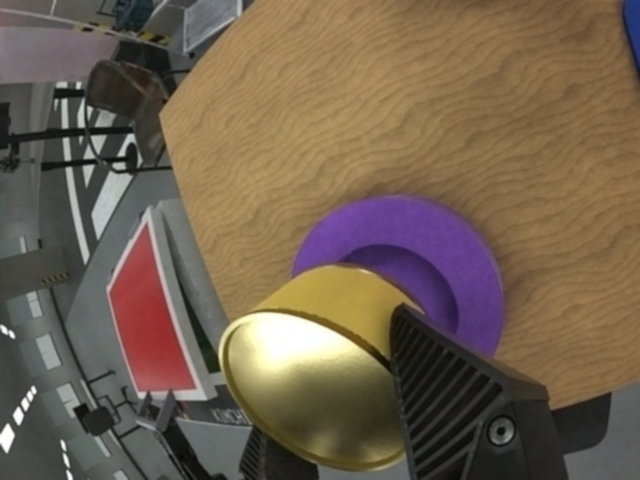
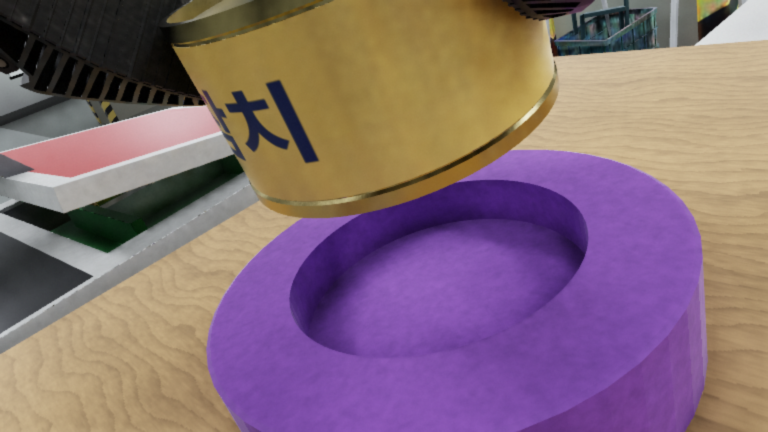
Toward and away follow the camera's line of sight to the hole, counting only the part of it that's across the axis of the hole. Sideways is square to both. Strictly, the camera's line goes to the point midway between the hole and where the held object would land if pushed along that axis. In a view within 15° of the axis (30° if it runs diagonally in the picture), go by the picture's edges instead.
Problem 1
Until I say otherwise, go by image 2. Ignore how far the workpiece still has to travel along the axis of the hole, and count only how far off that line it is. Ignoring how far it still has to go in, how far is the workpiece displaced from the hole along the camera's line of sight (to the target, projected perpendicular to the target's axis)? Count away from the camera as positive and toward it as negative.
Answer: +3 mm

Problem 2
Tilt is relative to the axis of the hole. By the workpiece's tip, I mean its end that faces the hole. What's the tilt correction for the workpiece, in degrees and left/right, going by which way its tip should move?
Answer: 4° left

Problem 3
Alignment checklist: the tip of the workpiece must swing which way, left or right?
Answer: left

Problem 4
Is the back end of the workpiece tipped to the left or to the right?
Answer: left

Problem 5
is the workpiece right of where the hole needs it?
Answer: yes

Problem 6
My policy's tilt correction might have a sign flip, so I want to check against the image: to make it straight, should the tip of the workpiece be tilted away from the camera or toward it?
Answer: The tip should be tilted toward the camera.

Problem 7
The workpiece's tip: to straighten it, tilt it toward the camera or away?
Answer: Toward, by 6°.

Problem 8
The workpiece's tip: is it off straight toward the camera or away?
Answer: Away, by 6°.
